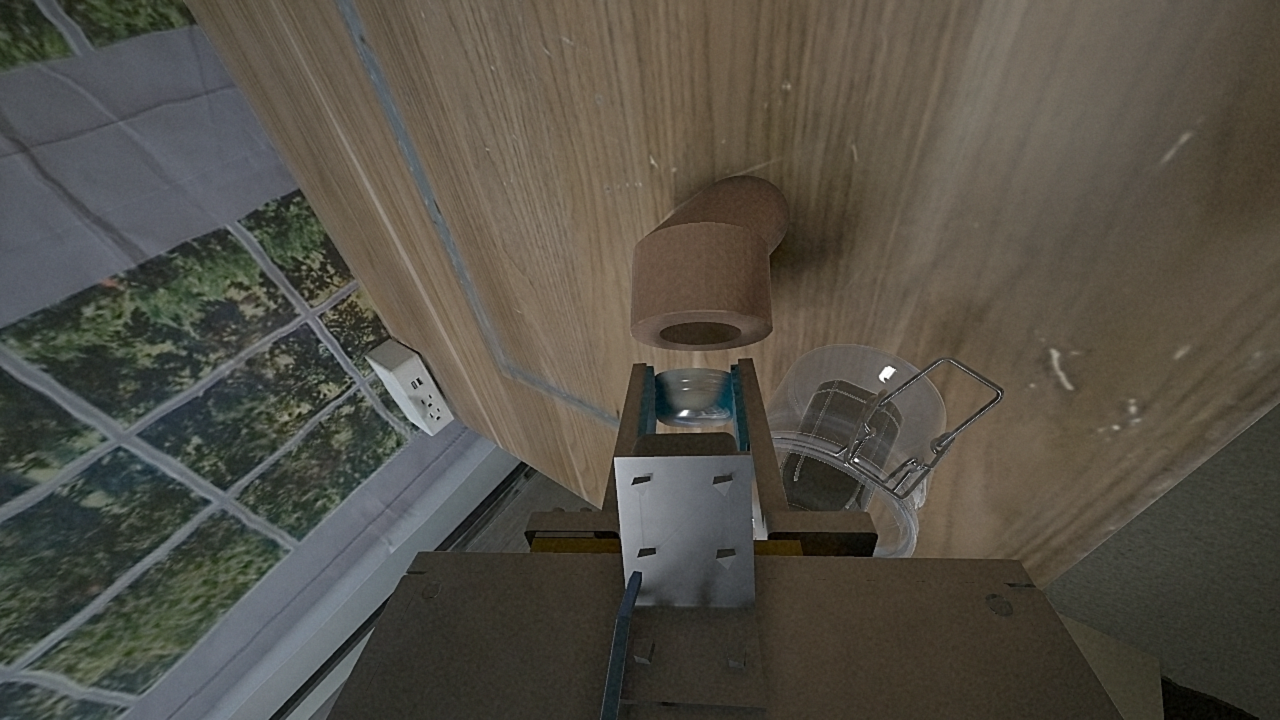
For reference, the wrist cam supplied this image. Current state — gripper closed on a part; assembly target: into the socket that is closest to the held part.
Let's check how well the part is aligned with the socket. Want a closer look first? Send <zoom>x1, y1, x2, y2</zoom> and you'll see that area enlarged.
<zoom>600, 290, 770, 460</zoom>
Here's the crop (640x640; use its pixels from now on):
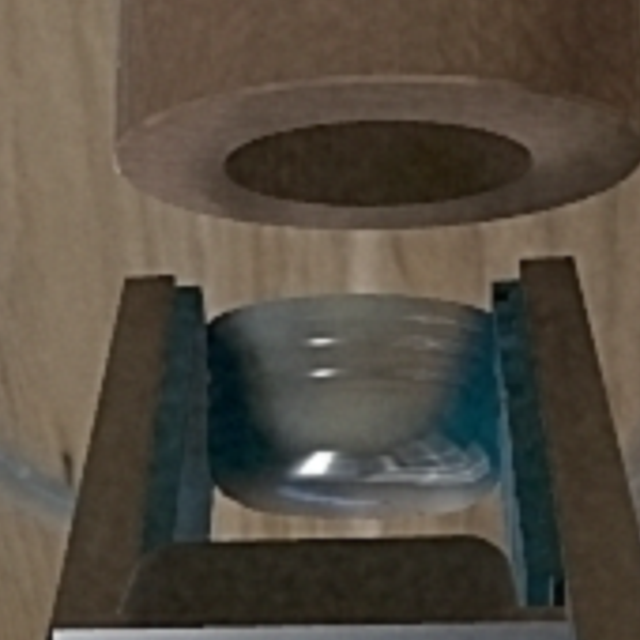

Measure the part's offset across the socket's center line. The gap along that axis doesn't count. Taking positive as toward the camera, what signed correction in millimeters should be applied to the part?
+3.5 mm

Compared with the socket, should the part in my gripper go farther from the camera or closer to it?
It should go closer to the camera.

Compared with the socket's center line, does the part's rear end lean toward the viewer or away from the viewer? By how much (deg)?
2 deg toward

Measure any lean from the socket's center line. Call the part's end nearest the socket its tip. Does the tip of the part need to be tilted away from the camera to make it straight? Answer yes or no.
no

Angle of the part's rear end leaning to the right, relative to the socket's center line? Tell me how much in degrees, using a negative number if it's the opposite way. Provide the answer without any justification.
1

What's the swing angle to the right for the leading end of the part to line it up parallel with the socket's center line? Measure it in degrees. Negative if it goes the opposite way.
1
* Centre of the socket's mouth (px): (376, 167)
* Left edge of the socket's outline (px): (223, 169)
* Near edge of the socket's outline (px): (377, 120)
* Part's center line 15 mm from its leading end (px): (354, 459)
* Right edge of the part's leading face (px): (500, 326)
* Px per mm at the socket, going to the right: 8.8
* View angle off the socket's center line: 74 deg
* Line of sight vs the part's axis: 77 deg
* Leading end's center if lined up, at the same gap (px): (378, 323)
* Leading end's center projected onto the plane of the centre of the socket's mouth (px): (350, 176)
